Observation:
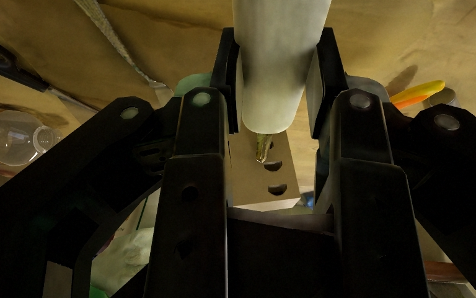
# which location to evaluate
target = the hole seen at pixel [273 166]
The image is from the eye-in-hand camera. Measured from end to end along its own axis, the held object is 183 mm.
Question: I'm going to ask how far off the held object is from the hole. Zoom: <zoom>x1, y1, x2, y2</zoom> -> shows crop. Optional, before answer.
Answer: <zoom>220, 110, 320, 210</zoom>
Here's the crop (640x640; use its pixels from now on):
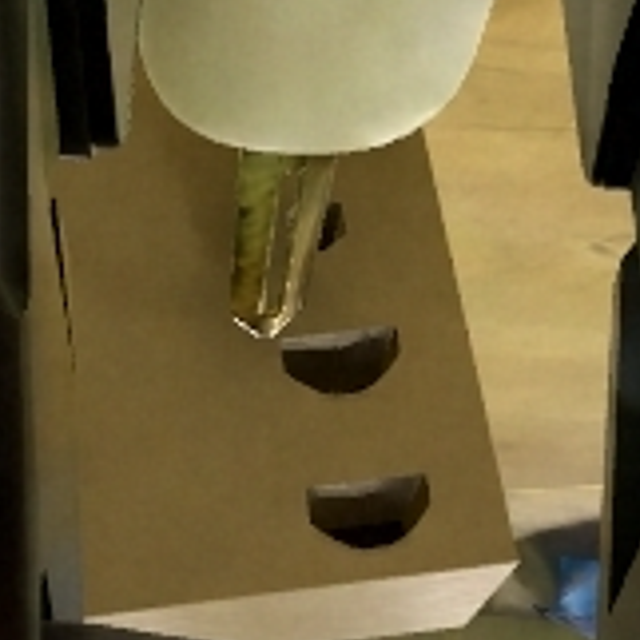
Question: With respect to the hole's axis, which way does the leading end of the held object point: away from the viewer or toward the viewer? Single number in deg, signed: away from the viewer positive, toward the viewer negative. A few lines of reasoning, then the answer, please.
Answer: Leading end at [266, 335]
50 mm back along its center line: [288, 165]
If it were straight, that would be at [289, 166]
The difference has a component of 0.5 px away from the viewer
At about 8.84 px/mm, that's 0.5 / 8.84 = 0.1 mm
Its back end leans asin(0.1 / 50) = 0° that way
So: 0
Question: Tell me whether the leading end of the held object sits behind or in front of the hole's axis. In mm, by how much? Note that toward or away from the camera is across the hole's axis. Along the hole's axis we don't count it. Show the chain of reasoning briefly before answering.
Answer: Leading end at [266, 335], hole at [342, 362]
Gap along the axis ≈ 1.4 mm
Pushed straight in, it lands at [266, 338]
Its miss has a component of 8.2 px away from the viewer
Scale that way ≈ 7.22 px/mm
Offset = 8.2 / 7.22 = 1.1 mm
So: 1.1 mm behind
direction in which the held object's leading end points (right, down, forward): [0.04, 0.39, 0.92]
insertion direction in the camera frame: [0.04, 0.39, 0.92]
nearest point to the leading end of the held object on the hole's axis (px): [343, 359]
